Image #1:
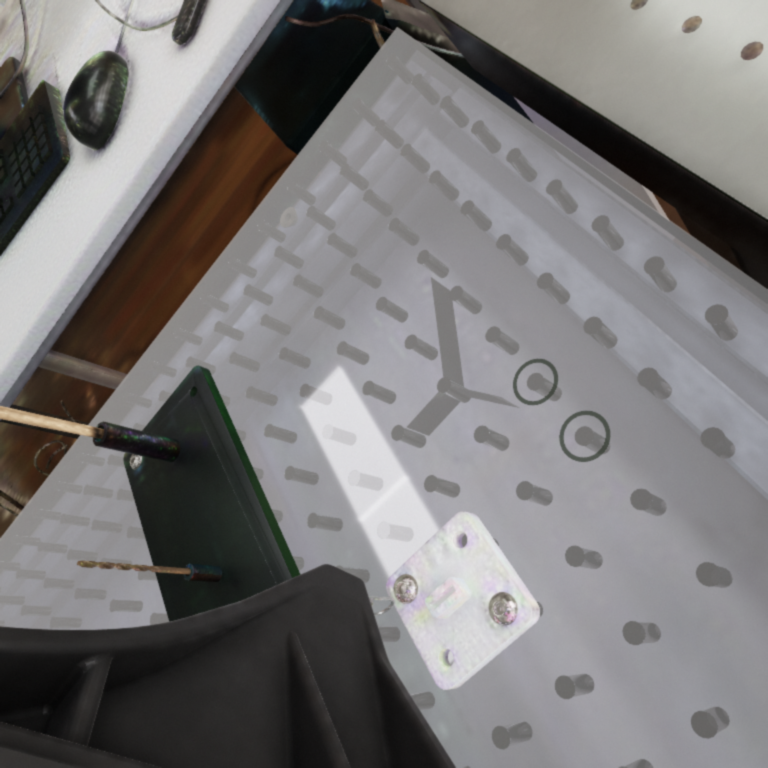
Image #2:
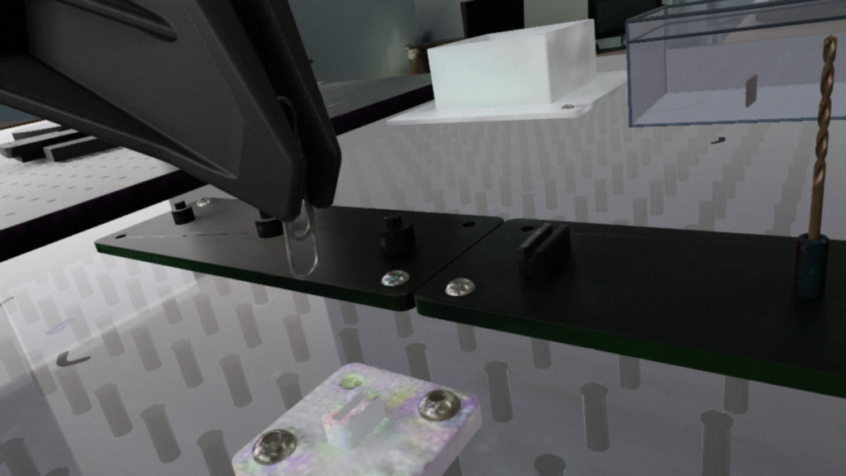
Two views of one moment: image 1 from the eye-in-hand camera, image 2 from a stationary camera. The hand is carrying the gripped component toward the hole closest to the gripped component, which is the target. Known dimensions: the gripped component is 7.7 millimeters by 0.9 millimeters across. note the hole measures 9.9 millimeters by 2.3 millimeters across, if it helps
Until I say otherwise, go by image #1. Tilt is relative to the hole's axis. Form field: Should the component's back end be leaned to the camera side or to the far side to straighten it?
The back end should be leaned 6° to the camera side.

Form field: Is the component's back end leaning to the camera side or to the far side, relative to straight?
The back end leans 6° to the far side.

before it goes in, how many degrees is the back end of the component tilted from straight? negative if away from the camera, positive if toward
-6°

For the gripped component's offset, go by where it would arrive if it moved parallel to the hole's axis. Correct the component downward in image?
No

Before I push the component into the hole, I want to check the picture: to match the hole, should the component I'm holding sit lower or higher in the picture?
higher

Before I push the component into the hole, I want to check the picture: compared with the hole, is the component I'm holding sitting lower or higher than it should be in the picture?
lower

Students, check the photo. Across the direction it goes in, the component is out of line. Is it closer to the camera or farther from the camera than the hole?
Closer
